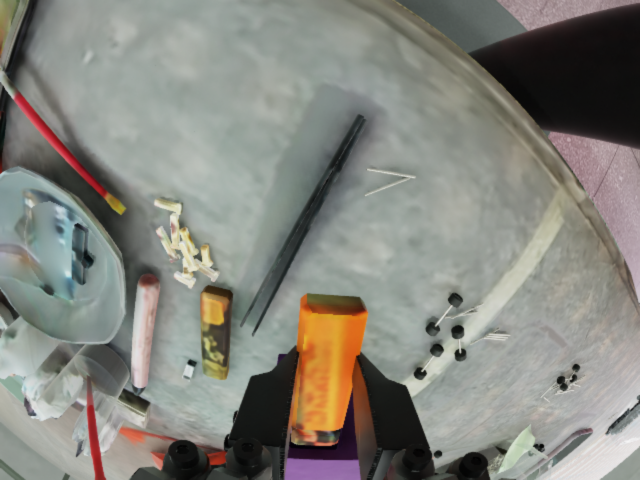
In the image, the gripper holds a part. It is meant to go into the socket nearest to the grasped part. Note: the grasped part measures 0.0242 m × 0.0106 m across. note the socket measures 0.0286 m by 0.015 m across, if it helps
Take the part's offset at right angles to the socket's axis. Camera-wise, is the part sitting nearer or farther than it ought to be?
nearer
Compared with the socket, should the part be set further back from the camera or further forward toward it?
Further back
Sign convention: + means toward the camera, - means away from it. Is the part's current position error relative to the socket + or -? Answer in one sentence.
The error is +.
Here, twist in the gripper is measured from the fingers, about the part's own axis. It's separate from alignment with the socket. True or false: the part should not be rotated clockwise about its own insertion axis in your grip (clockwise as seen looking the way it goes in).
False
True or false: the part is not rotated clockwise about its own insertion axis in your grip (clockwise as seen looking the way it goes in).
True
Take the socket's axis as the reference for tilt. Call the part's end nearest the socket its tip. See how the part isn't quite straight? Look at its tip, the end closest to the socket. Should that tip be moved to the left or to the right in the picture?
Right
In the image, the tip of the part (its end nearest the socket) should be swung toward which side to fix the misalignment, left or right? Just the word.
right
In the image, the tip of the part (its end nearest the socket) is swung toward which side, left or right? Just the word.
left
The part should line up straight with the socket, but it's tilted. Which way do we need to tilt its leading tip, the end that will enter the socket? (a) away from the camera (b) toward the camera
a
